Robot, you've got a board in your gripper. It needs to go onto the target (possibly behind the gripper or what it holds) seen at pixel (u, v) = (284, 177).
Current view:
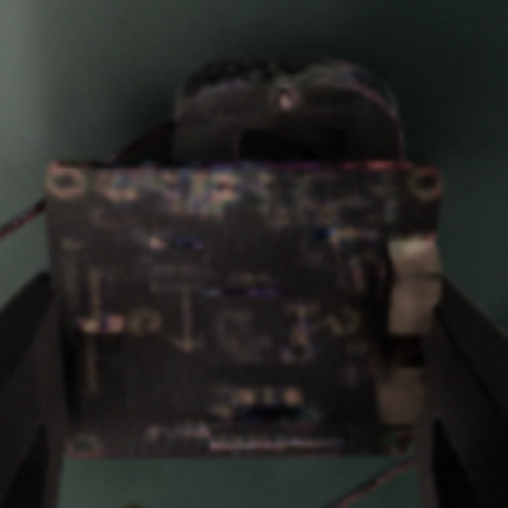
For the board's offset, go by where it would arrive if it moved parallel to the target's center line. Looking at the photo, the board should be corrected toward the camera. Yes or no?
Yes
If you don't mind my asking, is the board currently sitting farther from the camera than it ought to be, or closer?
farther
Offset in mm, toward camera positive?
-8 mm
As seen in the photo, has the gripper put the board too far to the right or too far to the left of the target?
It has put it too far to the left.
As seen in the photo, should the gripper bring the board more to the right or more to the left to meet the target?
It should bring it more to the right.
